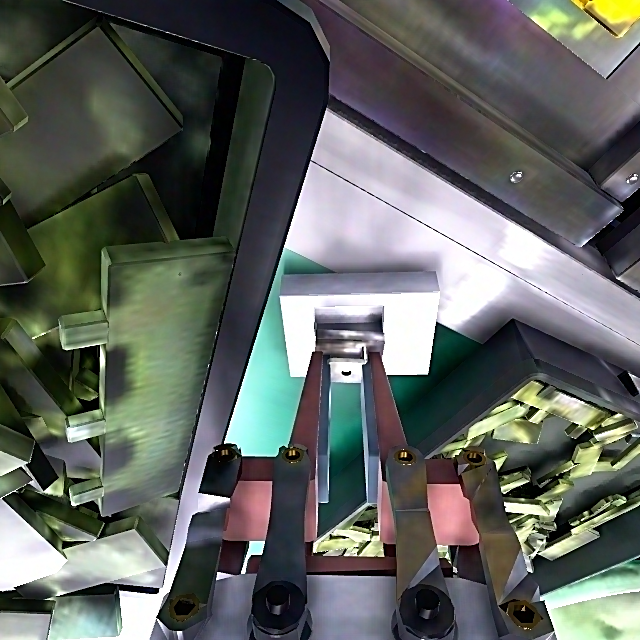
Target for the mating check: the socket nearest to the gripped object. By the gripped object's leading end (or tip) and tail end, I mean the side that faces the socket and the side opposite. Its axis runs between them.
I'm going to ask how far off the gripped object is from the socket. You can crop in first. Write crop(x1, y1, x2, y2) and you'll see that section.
crop(280, 270, 400, 390)
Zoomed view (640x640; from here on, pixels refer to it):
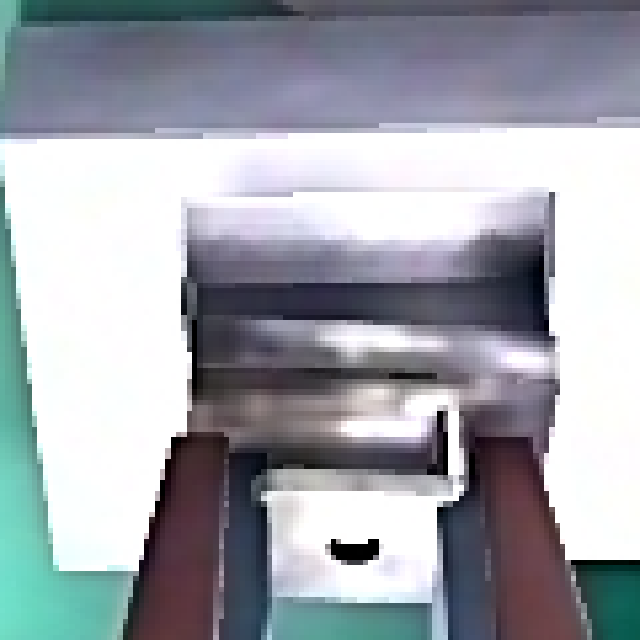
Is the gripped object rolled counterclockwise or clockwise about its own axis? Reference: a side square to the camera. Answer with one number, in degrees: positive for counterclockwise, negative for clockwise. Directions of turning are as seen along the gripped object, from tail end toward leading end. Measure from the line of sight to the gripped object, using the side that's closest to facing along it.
-4.8
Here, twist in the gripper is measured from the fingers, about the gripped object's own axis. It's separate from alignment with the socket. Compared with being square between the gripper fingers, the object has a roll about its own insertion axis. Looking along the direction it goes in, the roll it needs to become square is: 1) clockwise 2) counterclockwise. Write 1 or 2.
2
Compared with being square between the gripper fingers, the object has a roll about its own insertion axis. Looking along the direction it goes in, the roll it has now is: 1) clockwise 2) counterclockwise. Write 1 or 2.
1
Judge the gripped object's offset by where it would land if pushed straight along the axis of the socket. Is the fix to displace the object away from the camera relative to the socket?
No
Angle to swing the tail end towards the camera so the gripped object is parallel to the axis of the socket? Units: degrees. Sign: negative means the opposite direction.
0.9
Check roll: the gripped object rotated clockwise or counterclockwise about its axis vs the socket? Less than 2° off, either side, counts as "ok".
clockwise
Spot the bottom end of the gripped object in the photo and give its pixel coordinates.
(367, 394)
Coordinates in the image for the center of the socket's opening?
(366, 275)
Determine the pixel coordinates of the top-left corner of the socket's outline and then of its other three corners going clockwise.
(172, 197), (558, 188), (550, 350), (185, 357)
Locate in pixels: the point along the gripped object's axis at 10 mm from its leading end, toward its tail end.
(369, 497)
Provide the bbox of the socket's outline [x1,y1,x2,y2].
[172, 188, 558, 357]
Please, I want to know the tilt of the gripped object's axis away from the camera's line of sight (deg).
48.0
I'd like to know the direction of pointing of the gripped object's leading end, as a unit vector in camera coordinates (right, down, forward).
[0.03, -0.71, 0.70]
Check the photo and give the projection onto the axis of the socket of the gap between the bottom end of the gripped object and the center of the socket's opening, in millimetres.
10.4
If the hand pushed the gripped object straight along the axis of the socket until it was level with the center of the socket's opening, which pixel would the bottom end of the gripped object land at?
(364, 295)
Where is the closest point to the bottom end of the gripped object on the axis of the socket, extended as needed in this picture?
(369, 374)
